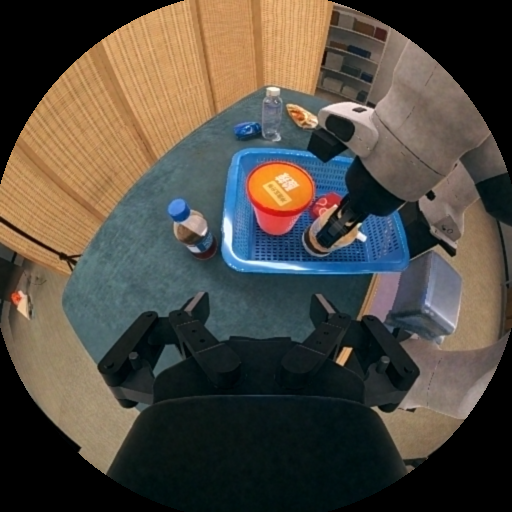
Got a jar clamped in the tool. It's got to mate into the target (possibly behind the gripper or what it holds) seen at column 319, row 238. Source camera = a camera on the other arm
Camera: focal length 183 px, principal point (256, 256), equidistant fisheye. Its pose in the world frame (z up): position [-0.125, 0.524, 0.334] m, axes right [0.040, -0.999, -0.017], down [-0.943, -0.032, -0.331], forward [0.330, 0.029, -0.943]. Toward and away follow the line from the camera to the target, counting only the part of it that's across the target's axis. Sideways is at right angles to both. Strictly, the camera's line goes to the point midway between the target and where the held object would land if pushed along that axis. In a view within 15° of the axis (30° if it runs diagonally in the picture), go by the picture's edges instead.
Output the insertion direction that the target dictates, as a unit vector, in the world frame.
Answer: [0.00, 0.00, -1.00]

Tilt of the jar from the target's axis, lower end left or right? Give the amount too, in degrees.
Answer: Left, 11 deg

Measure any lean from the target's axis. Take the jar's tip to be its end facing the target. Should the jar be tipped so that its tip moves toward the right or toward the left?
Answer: Its tip should move toward the right.

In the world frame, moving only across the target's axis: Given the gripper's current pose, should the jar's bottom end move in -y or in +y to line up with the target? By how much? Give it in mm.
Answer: +y, 3 mm

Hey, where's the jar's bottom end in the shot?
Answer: (323, 236)

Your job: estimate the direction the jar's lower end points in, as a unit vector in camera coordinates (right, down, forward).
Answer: [-0.11, 0.18, 0.98]

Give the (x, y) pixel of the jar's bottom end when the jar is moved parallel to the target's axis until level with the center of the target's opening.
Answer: (321, 239)
